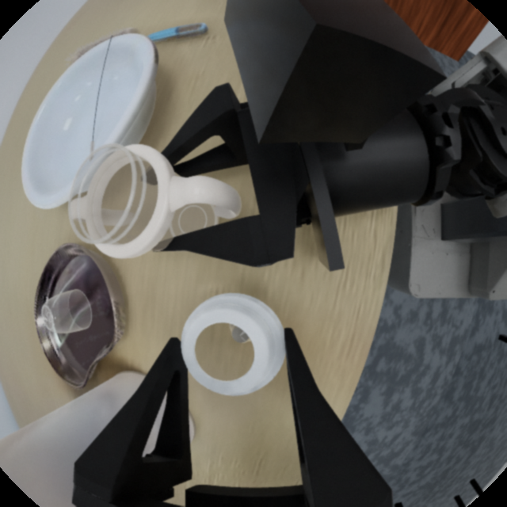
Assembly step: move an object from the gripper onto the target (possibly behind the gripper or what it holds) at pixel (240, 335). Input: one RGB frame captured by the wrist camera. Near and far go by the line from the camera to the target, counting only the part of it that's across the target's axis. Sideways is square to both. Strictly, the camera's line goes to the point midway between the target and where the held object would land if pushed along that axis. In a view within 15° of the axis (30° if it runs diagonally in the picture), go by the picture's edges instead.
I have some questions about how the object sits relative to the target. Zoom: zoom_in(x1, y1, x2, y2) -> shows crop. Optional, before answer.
zoom_in(160, 260, 300, 400)
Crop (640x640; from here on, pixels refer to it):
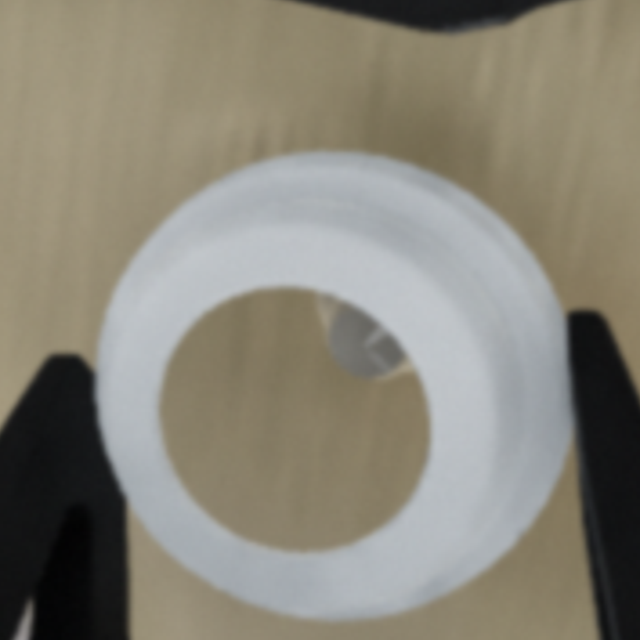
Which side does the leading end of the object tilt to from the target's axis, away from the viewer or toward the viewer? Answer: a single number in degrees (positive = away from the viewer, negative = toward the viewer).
14
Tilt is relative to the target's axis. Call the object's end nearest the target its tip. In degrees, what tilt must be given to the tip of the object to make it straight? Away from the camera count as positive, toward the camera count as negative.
-14°
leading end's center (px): [336, 385]
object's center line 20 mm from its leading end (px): [297, 418]
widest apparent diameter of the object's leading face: 464 px
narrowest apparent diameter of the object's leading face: 442 px
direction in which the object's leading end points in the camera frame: [0.10, 0.23, 0.97]
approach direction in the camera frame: [0.15, -0.01, 0.99]
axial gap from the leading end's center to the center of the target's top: 13.7 mm
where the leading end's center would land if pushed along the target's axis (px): [363, 342]
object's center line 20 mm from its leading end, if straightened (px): [285, 466]
